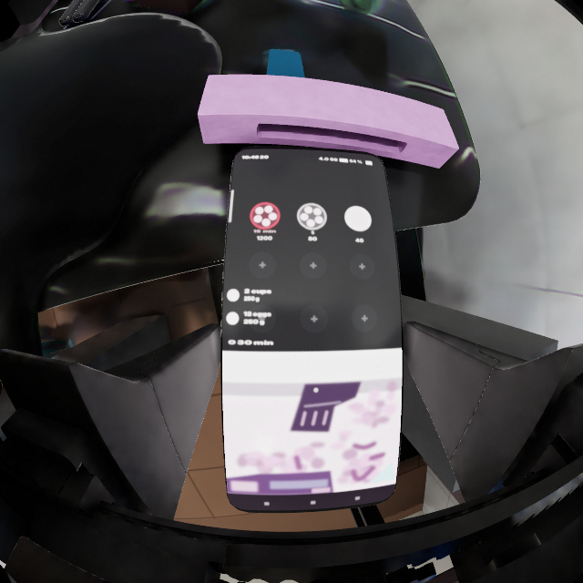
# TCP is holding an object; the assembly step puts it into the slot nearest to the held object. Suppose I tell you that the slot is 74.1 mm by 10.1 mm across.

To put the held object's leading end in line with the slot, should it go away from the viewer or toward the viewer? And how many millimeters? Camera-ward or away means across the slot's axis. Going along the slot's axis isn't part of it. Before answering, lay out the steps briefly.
Leading end at [309, 150], slot at [335, 136]
Gap along the axis ≈ 3.6 mm
Pushed straight in, it lands at [309, 145]
Its miss has a component of 6.7 px away from the viewer
Scale that way ≈ 1.31 px/mm
Offset = 6.7 / 1.31 = 5.1 mm
Answer: toward, 5.1 mm
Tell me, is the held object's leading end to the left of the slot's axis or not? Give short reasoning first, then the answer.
Leading end at [309, 150], slot at [335, 136]
Gap along the axis ≈ 3.6 mm
Pushed straight in, it lands at [309, 145]
Its miss has a component of 26.6 px to the left
Scale that way ≈ 2.07 px/mm
Offset = 26.6 / 2.07 = 12.9 mm
Answer: yes
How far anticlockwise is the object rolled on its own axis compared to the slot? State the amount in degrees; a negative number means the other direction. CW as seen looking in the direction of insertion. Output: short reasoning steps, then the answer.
Across its leading end, its midline runs from [243, 149] to [373, 156]
Matched to the slot, that would run from [243, 146] to [371, 159]
So it's rolled about 4° anticlockwise
Answer: 4
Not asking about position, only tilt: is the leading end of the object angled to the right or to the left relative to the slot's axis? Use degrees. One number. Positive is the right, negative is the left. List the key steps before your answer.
Leading end at [309, 150]
50 mm back along its center line: [313, 245]
If it were straight, that would be at [314, 245]
The difference has a component of 1.7 px to the left
At about 2.41 px/mm, that's 1.7 / 2.41 = 0.7 mm
Its back end leans asin(0.7 / 50) = 1° that way, so its leading end points to the right
Answer: 1
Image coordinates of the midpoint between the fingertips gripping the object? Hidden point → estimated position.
[310, 336]
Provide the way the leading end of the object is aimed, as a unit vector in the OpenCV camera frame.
[0.00, -0.98, 0.18]
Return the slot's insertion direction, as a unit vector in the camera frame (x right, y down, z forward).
[-0.01, -0.98, 0.19]
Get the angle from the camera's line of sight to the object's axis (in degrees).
51 degrees
